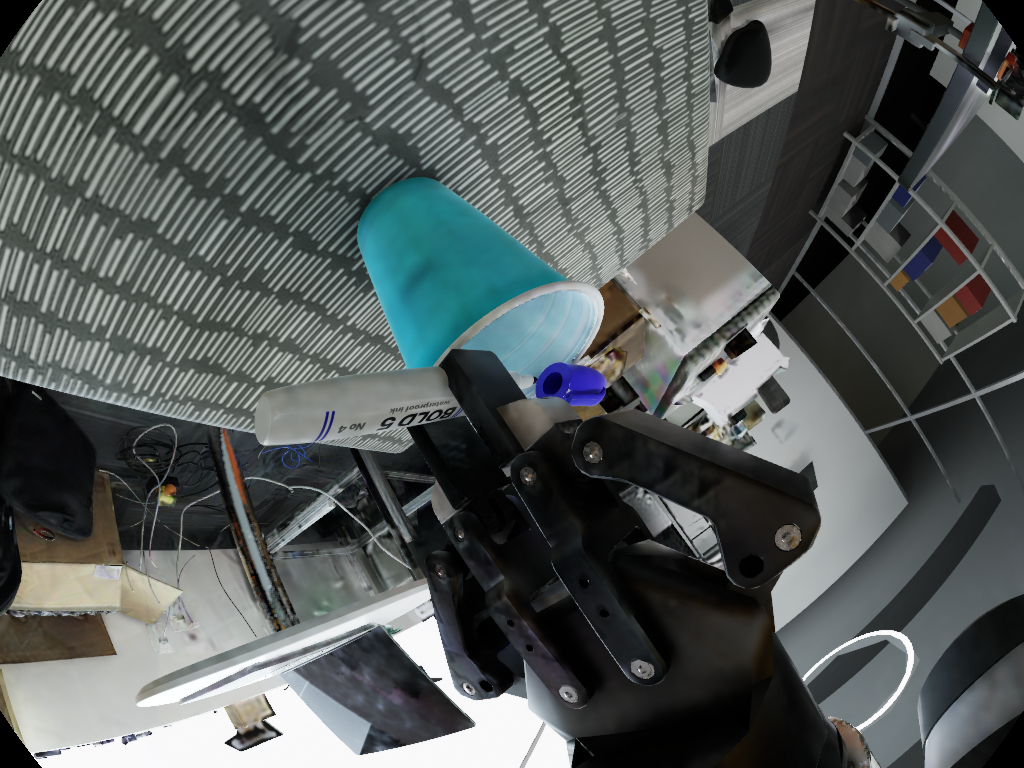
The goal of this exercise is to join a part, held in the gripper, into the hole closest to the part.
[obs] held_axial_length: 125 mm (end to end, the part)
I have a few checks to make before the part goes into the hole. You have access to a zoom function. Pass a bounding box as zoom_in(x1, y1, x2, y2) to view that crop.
zoom_in(490, 330, 590, 430)
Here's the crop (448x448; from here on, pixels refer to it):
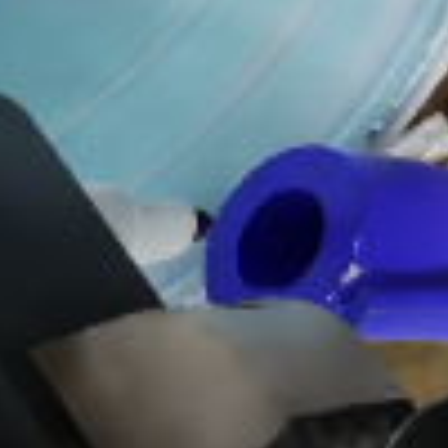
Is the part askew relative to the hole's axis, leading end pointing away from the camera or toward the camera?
away
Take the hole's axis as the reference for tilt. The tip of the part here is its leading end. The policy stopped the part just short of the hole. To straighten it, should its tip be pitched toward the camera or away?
Its tip should be pitched toward the camera.
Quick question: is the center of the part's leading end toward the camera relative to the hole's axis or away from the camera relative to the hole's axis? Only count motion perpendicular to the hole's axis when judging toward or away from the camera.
away
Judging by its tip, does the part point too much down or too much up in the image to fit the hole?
up
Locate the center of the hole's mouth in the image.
(280, 241)
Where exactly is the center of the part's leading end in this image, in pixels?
(211, 223)
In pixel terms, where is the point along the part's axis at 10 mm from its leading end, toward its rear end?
(161, 231)
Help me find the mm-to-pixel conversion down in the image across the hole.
9.7
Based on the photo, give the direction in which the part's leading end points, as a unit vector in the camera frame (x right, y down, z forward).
[0.53, -0.08, 0.84]
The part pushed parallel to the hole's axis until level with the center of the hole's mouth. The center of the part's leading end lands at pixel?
(265, 225)
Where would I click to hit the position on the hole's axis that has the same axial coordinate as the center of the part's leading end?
(228, 240)
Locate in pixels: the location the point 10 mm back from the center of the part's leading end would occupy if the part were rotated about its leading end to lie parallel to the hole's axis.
(154, 221)
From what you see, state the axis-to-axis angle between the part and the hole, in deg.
7 degrees
